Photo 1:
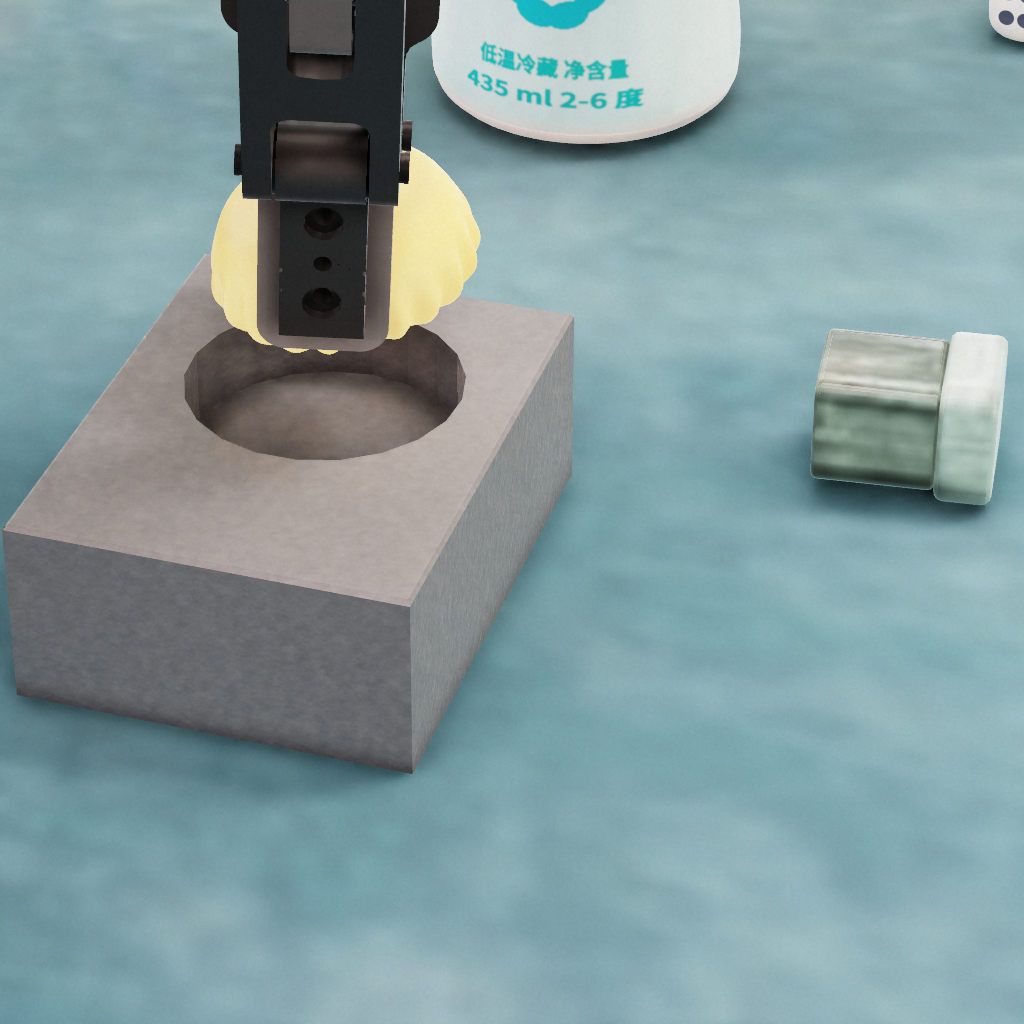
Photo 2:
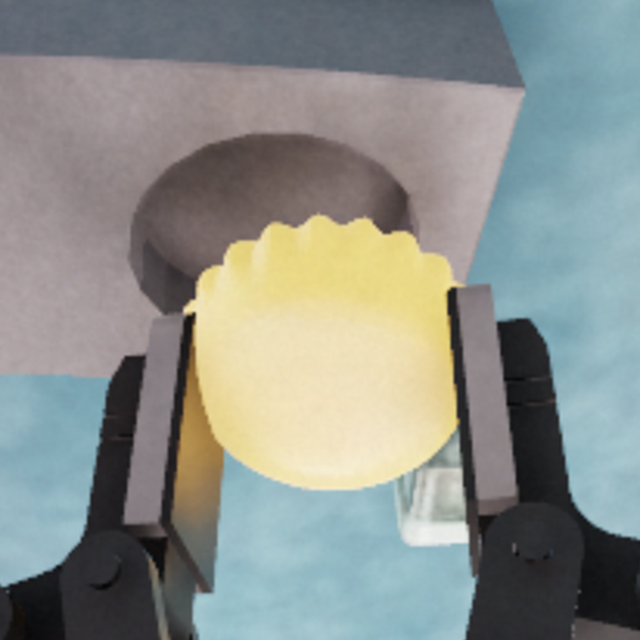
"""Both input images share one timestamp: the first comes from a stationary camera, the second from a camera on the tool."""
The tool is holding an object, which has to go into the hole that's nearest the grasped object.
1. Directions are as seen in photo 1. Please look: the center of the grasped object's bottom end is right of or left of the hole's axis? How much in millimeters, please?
Right, 5 mm
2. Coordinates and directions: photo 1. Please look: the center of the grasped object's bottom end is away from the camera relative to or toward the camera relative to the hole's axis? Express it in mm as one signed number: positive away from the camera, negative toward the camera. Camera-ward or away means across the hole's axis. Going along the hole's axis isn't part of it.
8
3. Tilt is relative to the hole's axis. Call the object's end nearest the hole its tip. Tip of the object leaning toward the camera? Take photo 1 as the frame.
No
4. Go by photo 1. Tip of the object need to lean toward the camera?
Yes
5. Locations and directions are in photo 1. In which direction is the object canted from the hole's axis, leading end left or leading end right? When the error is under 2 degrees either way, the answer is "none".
Right
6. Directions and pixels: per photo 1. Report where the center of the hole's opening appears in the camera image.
(324, 381)
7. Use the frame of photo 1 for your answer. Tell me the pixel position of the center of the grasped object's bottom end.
(350, 280)
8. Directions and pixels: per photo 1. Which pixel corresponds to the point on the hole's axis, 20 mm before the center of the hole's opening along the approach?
(321, 282)
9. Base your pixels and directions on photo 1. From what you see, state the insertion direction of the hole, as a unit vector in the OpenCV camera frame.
[0.00, 0.82, 0.57]
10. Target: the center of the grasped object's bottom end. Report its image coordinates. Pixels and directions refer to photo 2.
(332, 329)
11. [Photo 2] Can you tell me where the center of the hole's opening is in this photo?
(274, 250)
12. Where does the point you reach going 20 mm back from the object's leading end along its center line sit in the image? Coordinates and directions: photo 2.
(328, 416)
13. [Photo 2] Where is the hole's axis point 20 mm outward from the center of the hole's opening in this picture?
(278, 340)
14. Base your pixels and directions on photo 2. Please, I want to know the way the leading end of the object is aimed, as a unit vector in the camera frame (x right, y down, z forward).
[0.03, -0.63, 0.77]
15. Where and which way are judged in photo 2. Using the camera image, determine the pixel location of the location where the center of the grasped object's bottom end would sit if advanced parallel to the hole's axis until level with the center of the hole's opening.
(326, 262)
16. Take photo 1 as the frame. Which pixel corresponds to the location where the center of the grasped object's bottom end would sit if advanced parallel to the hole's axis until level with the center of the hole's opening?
(352, 356)
